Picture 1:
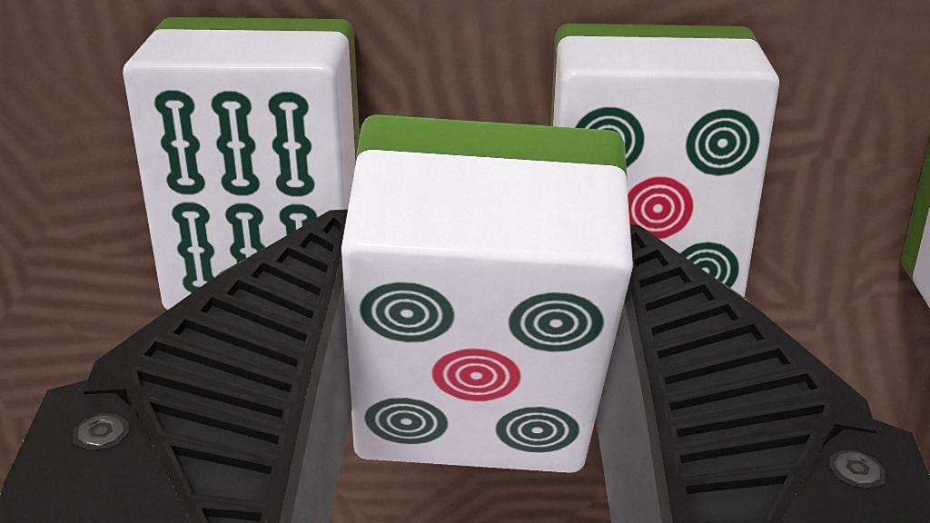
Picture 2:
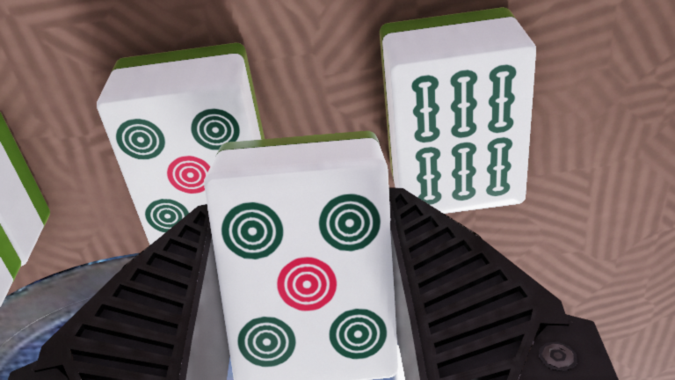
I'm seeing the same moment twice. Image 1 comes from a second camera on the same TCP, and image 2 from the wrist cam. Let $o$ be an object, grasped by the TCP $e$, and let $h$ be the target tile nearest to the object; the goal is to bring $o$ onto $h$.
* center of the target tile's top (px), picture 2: (190, 175)
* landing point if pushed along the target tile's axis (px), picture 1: (486, 174)
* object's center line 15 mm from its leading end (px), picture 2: (307, 262)

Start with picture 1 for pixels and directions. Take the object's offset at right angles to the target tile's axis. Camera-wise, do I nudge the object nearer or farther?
farther

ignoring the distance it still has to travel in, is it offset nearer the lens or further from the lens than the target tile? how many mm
nearer the lens, 10.3 mm
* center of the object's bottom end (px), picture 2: (307, 235)

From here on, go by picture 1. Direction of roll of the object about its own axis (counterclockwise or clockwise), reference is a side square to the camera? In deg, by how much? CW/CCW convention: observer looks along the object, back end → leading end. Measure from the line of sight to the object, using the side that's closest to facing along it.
1° clockwise
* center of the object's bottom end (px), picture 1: (483, 242)
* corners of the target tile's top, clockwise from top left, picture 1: (561, 69), (784, 73), (741, 329), (547, 324)

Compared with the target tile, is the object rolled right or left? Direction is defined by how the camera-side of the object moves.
right

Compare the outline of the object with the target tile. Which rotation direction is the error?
Clockwise
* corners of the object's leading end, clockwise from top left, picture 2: (218, 141), (376, 128), (387, 320), (245, 332)

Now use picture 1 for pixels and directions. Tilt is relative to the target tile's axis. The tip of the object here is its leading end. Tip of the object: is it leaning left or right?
Right.
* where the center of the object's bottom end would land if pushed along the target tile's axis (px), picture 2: (305, 178)
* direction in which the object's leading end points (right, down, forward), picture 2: [-0.04, -0.33, 0.94]
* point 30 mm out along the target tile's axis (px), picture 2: (174, 251)
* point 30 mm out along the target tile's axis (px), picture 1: (681, 301)

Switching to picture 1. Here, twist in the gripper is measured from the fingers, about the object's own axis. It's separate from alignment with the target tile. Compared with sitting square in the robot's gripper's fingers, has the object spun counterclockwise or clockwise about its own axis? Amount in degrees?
1° clockwise
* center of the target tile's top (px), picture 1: (657, 207)

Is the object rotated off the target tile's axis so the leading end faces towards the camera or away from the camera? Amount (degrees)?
17° towards

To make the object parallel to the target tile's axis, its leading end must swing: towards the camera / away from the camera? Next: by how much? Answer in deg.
17° away
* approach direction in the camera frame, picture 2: [-0.06, -0.59, 0.80]
